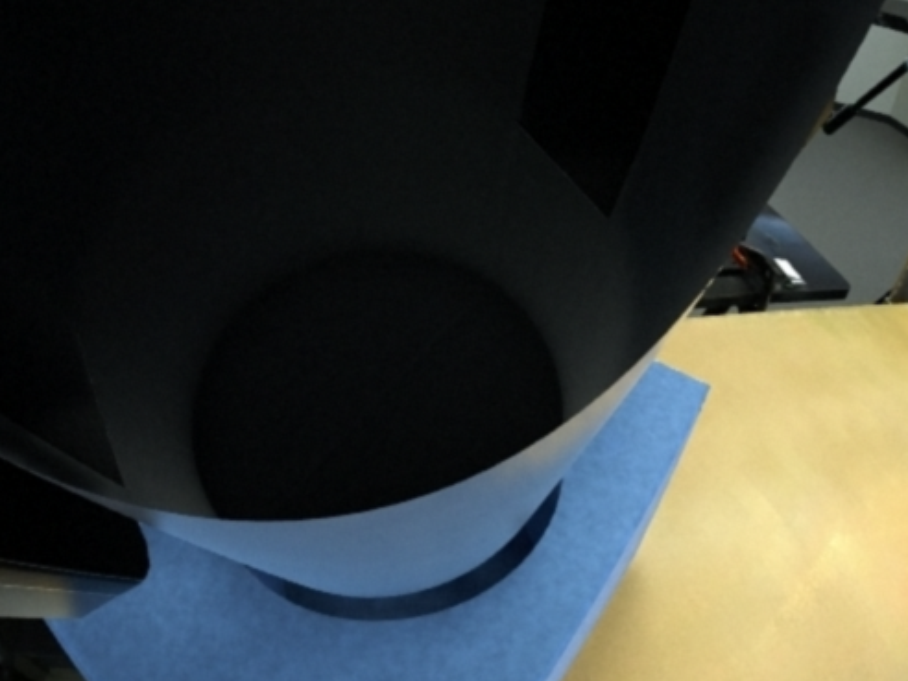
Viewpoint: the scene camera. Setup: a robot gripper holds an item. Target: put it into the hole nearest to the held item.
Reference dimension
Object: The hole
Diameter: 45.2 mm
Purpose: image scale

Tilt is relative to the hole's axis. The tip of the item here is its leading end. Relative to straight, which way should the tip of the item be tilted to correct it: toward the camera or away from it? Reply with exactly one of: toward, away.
toward
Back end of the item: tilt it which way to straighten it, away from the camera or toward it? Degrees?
Away from the camera, 21°
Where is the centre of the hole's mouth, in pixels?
[383, 454]
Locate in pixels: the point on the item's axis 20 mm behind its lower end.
[344, 312]
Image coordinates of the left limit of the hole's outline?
[215, 489]
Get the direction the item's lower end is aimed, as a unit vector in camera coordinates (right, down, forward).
[-0.08, 0.34, 0.94]
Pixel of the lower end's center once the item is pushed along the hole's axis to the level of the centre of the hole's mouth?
[381, 454]
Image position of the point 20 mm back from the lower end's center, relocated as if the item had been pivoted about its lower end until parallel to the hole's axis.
[344, 254]
